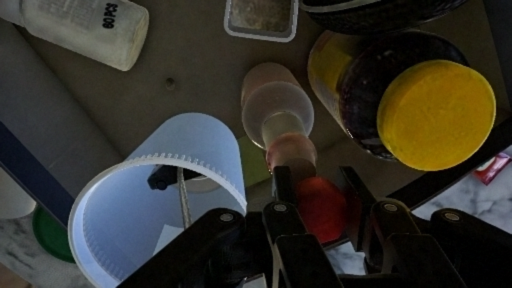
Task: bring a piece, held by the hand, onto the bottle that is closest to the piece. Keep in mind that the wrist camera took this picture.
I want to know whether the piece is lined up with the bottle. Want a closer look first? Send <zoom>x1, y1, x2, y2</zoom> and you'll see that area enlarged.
<zoom>250, 130, 360, 240</zoom>
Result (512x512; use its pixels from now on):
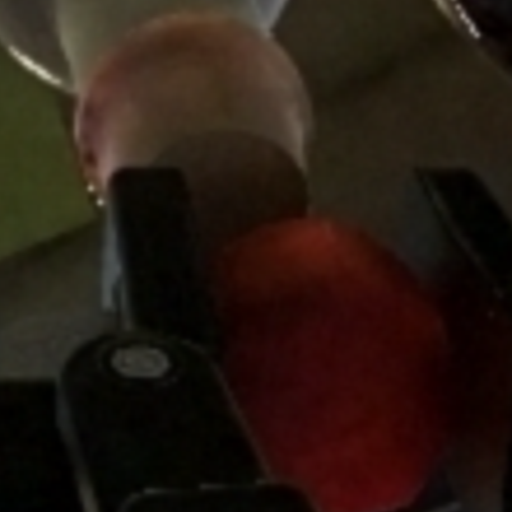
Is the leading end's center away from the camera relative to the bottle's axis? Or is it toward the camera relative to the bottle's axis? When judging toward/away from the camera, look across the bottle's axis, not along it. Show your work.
Leading end at (297, 336), bottle at (221, 211)
Gap along the axis ≈ 10.4 mm
Pushed straight on, it lands at (278, 283)
Its miss has a component of 85.6 px away from the camera
Scale that way ≈ 8.68 px/mm
Offset = 85.6 / 8.68 = 9.9 mm
Answer: Away
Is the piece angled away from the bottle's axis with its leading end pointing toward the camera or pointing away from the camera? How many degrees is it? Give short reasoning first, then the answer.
If it were straight, the piece would be seen about 33° from end-on
It's seen about 28° from end-on
Its back end leans 33 - 28 = 5° toward the camera, so its leading end points away from the camera
Answer: Away, 5°
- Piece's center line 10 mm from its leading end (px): (318, 385)
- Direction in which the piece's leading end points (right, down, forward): [-0.03, -0.29, 0.96]
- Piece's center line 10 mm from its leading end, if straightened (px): (318, 393)
